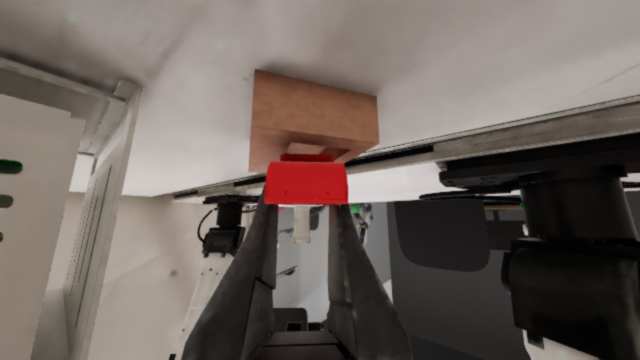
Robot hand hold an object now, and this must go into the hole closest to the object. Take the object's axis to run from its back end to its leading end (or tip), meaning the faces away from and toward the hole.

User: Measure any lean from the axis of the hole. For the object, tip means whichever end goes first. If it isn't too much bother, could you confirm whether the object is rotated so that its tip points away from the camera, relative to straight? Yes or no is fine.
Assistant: No
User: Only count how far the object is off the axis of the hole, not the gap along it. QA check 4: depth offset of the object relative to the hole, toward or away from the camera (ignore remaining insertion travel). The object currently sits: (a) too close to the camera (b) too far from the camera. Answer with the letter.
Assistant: a
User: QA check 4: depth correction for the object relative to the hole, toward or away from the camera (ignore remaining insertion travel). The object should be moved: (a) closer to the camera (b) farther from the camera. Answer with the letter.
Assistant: b
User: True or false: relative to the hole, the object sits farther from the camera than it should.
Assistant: False
